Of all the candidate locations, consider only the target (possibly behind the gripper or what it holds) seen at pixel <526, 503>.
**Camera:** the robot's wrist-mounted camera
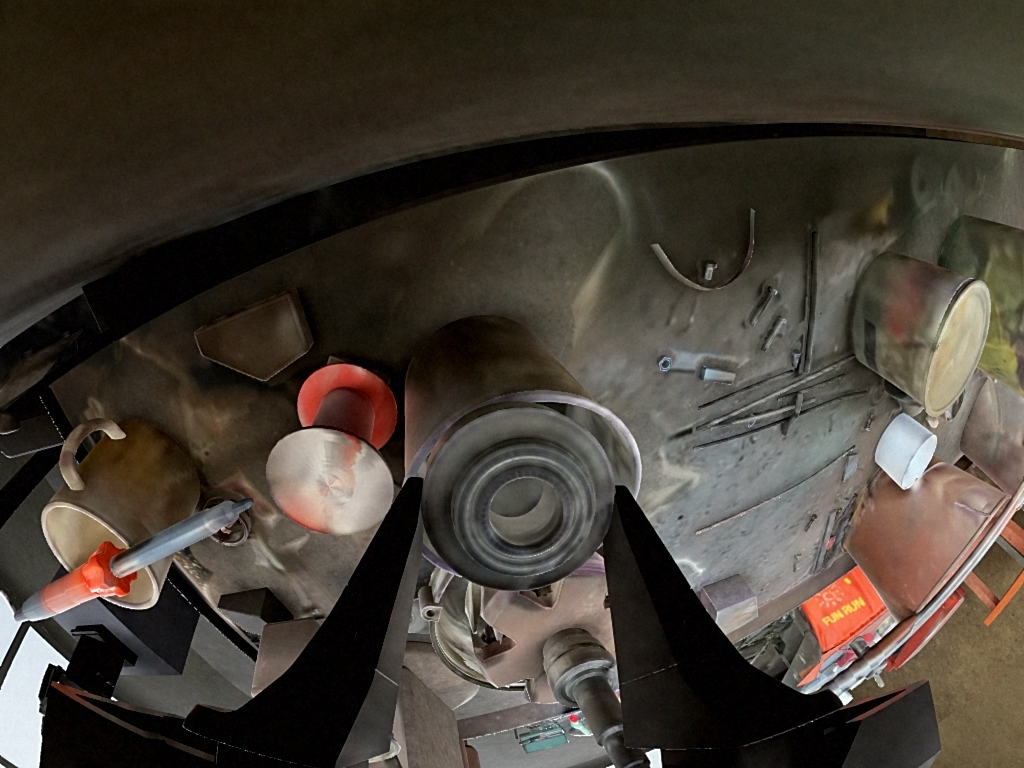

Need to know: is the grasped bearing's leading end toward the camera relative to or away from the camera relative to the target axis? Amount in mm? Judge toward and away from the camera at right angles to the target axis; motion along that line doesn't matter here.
toward, 25.9 mm
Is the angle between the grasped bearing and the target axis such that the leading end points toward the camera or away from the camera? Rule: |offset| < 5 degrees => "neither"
away
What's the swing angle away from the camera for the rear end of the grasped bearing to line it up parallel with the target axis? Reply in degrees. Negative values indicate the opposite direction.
22
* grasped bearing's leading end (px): (512, 488)
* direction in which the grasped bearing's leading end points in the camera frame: [-0.14, -0.05, 0.99]
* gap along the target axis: 20.0 mm
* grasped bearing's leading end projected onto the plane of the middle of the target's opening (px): (499, 449)
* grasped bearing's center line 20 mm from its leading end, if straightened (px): (529, 537)
